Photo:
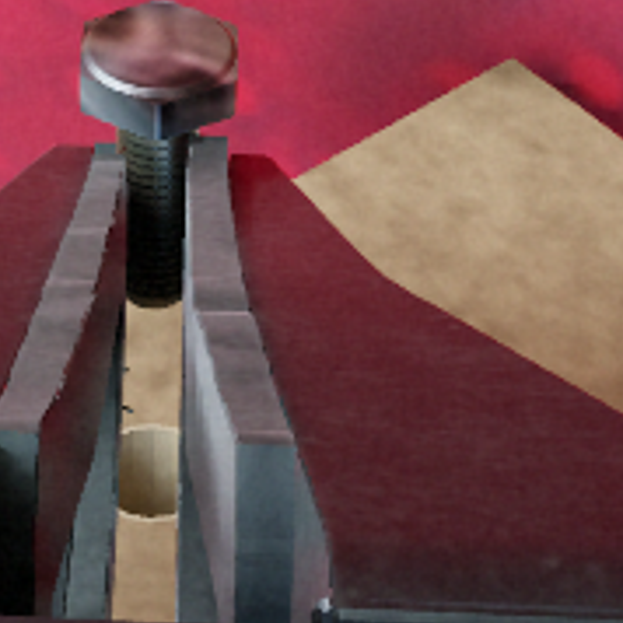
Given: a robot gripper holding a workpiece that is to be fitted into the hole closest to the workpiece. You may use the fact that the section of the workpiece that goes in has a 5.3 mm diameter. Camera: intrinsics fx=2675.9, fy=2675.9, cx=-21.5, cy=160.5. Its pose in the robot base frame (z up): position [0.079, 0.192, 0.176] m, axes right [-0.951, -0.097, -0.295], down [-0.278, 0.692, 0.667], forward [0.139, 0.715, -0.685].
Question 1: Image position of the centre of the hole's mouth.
(151,472)

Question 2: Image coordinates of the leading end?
(153,288)

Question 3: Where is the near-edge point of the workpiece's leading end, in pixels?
(153,314)

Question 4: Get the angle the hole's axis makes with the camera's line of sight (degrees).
40°

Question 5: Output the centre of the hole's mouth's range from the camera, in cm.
19.8 cm

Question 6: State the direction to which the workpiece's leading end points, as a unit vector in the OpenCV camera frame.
[0.02, 0.78, 0.63]

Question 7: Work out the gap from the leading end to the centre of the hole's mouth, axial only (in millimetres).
22.1 mm

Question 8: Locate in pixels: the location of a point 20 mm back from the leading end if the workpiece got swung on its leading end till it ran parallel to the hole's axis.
(155,64)

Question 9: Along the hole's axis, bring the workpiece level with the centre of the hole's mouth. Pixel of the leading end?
(152,499)

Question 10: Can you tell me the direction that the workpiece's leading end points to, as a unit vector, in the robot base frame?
[-0.15, 0.99, 0.08]

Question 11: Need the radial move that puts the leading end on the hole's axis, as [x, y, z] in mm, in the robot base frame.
[0.7, 0.1, -2.4]

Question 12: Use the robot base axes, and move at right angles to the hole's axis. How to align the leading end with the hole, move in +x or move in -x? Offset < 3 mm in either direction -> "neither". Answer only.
neither

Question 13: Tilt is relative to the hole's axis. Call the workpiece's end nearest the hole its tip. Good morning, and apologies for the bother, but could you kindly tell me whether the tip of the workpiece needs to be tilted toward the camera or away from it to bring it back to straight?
Away

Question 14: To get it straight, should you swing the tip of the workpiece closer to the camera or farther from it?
farther

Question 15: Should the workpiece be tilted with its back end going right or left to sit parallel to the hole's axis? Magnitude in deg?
left, 1°

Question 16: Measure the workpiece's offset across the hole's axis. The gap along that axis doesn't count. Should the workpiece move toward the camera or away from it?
away

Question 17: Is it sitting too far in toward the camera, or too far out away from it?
Too far in toward the camera

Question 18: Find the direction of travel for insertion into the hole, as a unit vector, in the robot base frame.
[-0.14, 0.99, 0.00]
